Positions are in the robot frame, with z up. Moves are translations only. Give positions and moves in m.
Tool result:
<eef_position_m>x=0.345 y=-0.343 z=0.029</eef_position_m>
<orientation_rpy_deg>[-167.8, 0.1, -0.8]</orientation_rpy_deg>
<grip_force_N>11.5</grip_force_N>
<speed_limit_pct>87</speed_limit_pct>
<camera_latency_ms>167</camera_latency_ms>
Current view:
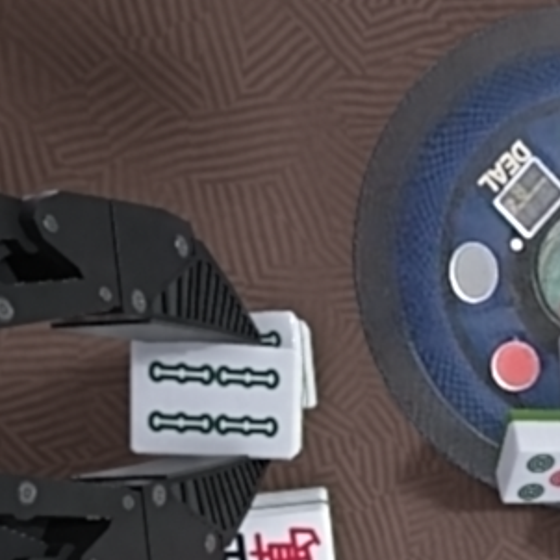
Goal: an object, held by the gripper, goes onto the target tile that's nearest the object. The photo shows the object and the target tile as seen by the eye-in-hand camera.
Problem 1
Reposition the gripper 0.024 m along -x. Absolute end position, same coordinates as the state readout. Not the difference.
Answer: x=0.321 y=-0.343 z=0.029
